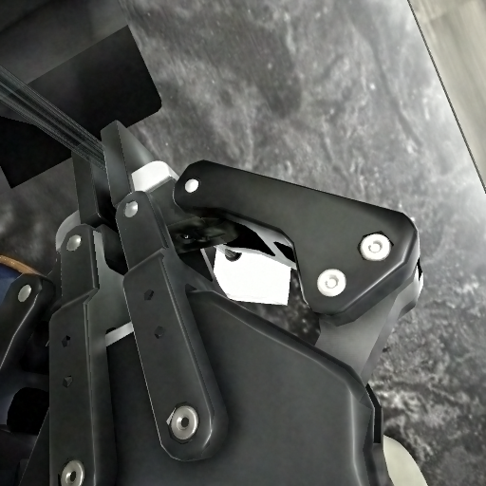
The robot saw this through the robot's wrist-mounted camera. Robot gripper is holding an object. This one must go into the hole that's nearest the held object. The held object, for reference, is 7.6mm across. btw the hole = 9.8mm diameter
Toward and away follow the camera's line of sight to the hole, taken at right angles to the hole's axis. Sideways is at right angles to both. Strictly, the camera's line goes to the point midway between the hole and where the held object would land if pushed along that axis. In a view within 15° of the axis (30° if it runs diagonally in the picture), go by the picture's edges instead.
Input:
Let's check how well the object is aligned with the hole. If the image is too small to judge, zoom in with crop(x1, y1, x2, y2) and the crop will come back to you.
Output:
crop(200, 210, 300, 310)
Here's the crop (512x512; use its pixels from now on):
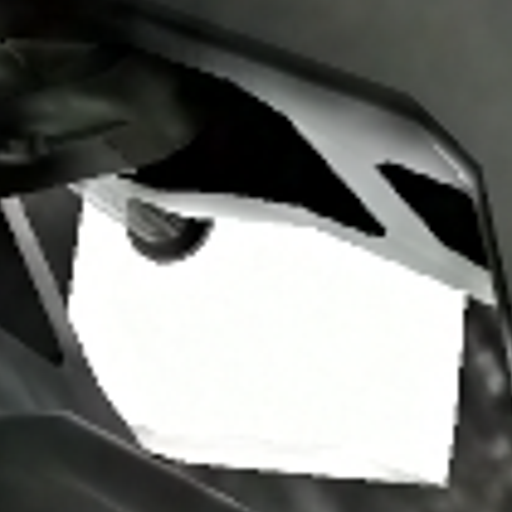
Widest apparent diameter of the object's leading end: 67 px
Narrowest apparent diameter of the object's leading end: 58 px
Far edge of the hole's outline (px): (137, 197)
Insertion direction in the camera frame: [0.36, 0.24, 0.90]

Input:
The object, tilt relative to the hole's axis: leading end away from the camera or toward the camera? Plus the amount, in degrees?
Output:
Can't tell exactly from this view: probably between 30° toward and 10° away. I'd look again from closer, or from another side.
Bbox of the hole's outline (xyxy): [131, 175, 209, 257]
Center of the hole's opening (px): (170, 216)

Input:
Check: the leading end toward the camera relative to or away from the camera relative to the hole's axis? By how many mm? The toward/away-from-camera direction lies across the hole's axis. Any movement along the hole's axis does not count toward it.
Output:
Toward, 2.4 mm

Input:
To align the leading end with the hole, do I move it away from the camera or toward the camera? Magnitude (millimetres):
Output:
Away, 2.4 mm
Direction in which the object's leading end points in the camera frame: [0.37, 0.30, 0.88]
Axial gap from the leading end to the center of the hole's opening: 7.3 mm
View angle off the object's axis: 29°
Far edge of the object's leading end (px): (136, 197)
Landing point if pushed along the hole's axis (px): (185, 225)
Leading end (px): (161, 211)
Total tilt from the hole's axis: 4°
